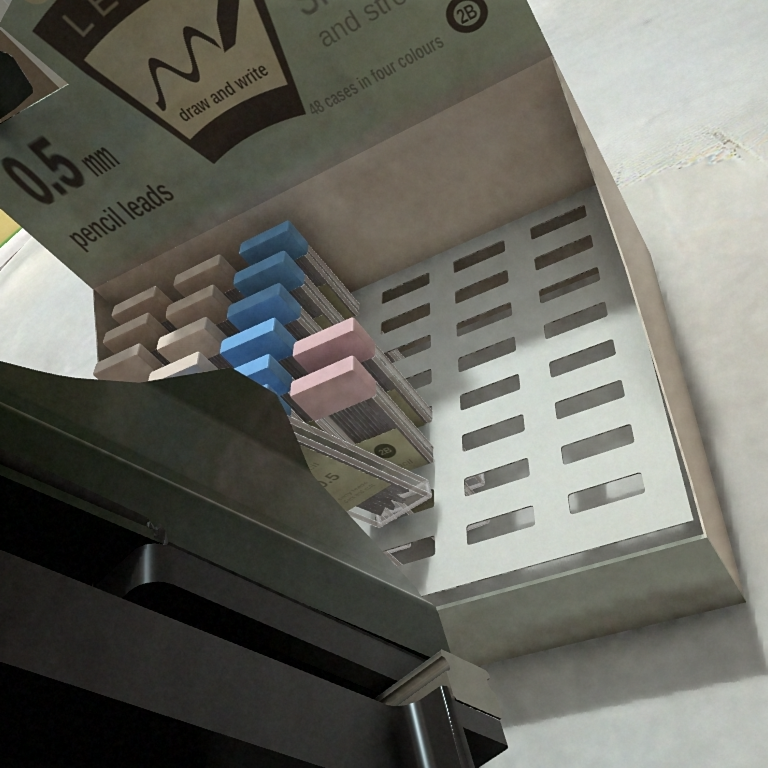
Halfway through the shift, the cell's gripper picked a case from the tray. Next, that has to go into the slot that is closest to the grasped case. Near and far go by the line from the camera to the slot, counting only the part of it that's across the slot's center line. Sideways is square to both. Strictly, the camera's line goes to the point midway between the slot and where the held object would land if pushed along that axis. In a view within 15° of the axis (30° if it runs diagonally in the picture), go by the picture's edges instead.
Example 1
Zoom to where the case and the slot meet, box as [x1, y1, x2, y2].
[300, 380, 510, 590]
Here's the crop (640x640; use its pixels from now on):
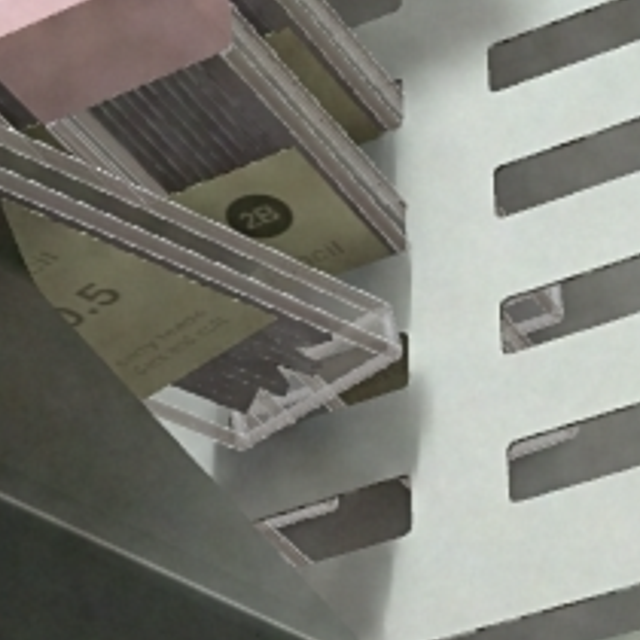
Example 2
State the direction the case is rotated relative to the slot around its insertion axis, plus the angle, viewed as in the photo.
counterclockwise, 6°
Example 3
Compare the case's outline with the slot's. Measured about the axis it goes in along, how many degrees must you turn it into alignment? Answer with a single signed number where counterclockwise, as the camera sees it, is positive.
-6 degrees
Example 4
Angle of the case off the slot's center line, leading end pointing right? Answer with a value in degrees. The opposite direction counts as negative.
15
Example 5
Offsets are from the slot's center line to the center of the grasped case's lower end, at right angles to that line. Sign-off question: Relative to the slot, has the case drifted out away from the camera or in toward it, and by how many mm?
In toward the camera, 2.4 mm
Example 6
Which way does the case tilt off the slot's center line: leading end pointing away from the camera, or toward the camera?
away
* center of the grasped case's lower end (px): x=317, y=378
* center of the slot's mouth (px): x=317, y=387
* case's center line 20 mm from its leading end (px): x=157, y=311
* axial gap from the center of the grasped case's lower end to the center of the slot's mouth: 3.2 mm
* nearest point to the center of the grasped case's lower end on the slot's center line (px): x=298, y=368
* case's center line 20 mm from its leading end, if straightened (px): x=190, y=250
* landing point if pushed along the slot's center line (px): x=336, y=397
